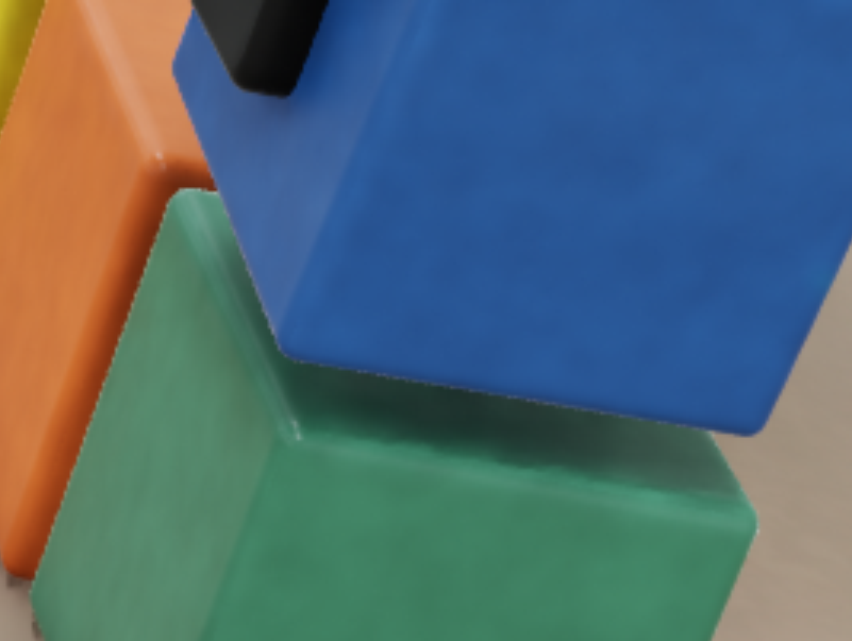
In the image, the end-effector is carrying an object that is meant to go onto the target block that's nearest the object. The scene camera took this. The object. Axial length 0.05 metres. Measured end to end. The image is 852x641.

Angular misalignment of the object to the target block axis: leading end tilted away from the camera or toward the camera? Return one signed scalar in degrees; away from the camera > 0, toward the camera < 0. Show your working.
Leading end at (458, 257)
20 mm back along its center line: (532, 82)
If it were straight, that would be at (528, 72)
The difference has a component of 6.8 px toward the camera
At about 3.81 px/mm, that's 6.8 / 3.81 = 1.8 mm
Its upper end leans asin(1.8 / 20) = 5° that way, so its leading end points away from the camera
=> 5

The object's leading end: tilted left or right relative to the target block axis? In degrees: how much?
left, 2 degrees

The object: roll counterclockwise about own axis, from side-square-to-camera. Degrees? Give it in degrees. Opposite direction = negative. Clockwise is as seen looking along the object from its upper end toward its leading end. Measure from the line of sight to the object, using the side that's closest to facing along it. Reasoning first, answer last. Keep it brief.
Across its leading end, its midline runs from (217, 213) to (689, 299)
Square to the camera, that would run from (217, 153) to (697, 360)
So it's rolled about 26° counterclockwise
=> 26

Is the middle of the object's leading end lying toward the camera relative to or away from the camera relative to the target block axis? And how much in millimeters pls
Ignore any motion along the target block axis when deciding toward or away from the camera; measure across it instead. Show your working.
Leading end at (458, 257), target block at (466, 344)
Gap along the axis ≈ 10.2 mm
Pushed straight on, it lands at (422, 349)
Its miss has a component of 20.1 px toward the camera
Scale that way ≈ 4.16 px/mm
Offset = 20.1 / 4.16 = 4.8 mm
=> toward, 4.8 mm

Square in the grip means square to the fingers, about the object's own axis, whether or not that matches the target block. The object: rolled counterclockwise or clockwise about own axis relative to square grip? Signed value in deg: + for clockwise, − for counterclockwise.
1

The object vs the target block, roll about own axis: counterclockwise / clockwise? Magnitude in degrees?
counterclockwise, 1 degree
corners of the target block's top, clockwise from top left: (172, 177), (624, 268), (770, 518), (289, 429)
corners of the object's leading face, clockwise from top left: (162, 71), (621, 159), (762, 448), (276, 366)
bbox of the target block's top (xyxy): [172, 177, 770, 518]
